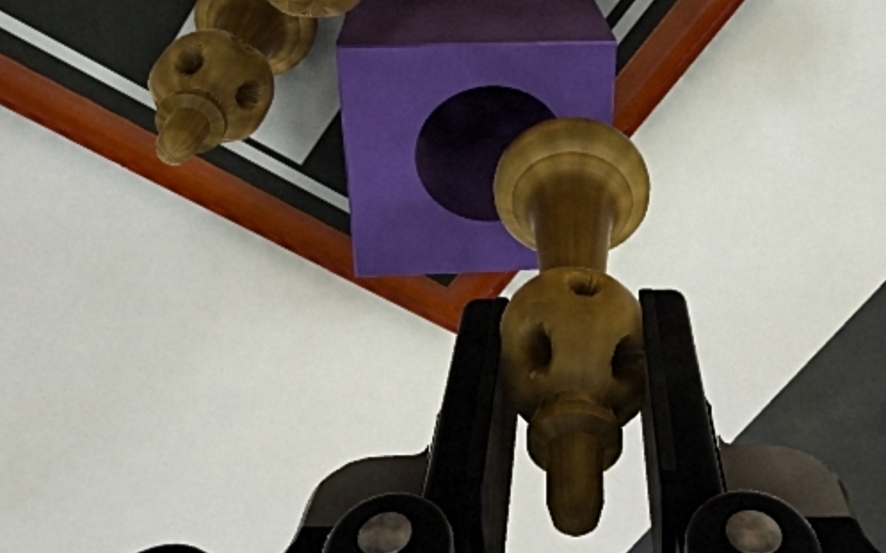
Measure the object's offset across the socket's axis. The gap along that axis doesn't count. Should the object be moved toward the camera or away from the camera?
away from the camera
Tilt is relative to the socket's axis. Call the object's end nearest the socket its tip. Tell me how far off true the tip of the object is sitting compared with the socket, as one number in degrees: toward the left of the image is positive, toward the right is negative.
-8°
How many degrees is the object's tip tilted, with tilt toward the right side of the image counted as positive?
8°
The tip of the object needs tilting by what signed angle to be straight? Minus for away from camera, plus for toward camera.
-3°
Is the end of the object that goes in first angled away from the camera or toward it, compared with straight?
toward
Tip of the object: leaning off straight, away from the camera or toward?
Toward
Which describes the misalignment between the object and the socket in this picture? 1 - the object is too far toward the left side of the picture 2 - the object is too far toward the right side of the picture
2
